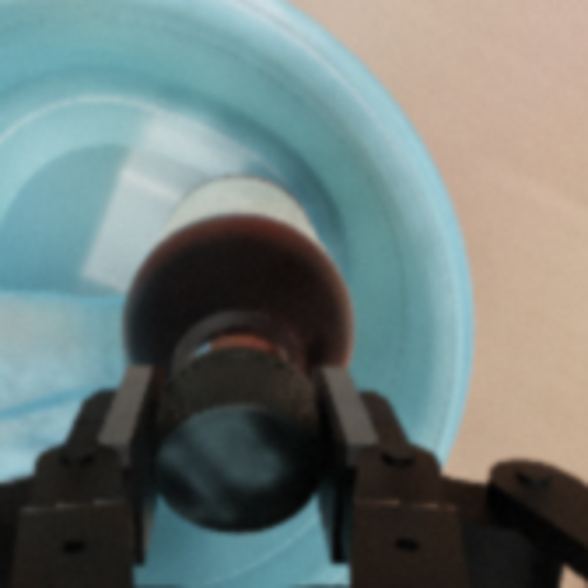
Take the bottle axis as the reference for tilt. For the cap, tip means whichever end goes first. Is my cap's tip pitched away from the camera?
No.

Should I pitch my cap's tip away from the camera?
Yes.

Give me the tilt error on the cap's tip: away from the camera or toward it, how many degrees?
Toward the camera, 14°

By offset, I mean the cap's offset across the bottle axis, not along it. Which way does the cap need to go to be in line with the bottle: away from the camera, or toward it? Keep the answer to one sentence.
It needs to go away from the camera.

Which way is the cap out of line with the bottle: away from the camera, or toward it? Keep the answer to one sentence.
It is out of line toward the camera.

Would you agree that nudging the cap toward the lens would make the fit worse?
Yes
